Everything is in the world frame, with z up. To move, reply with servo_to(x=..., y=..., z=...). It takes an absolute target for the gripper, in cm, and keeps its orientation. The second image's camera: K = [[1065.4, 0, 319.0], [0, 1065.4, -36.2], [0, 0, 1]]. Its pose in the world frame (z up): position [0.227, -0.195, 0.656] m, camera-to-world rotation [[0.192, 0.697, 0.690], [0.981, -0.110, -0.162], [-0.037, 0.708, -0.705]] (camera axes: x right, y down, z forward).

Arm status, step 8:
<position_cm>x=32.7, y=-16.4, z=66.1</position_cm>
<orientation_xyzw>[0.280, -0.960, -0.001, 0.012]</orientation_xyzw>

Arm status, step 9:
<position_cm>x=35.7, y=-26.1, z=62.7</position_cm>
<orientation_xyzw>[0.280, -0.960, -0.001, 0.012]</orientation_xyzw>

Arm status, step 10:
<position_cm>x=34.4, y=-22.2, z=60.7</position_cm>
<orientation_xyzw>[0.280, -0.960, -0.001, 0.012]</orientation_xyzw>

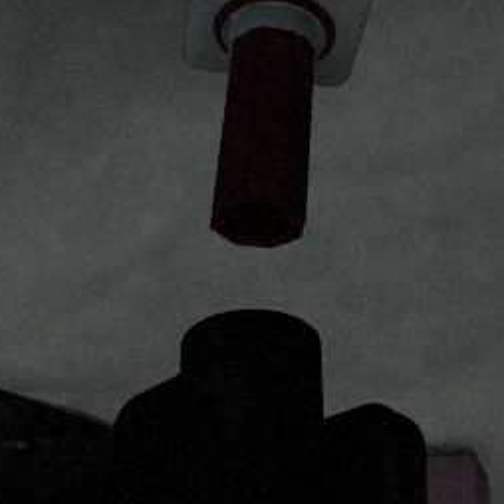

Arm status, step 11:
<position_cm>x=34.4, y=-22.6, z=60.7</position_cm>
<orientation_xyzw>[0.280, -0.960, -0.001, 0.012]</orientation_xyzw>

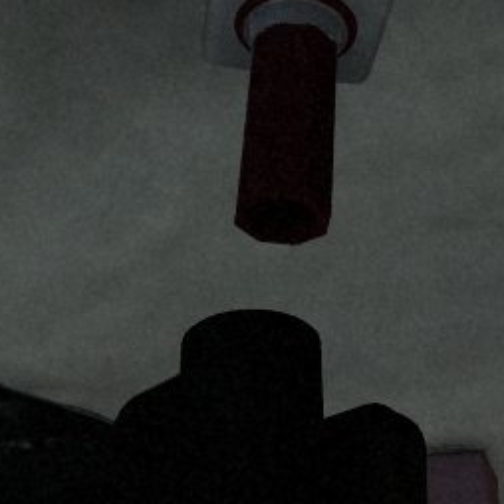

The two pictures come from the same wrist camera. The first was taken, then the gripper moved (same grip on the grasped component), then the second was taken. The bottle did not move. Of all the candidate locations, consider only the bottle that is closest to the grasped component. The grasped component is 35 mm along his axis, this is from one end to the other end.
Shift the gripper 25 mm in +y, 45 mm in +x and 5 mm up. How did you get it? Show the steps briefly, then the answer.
Now at x=34.4, y=-22.6, z=60.7
Move by x=4.5, y=2.5, z=0.5
x: 34.4 + 4.5 = 38.9
y: -22.6 + 2.5 = -20.1
z: 60.7 + 0.5 = 61.2
Answer: servo_to(x=38.9, y=-20.1, z=61.2)
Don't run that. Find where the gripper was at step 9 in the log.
x=35.7, y=-26.1, z=62.7
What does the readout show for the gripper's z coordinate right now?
60.7
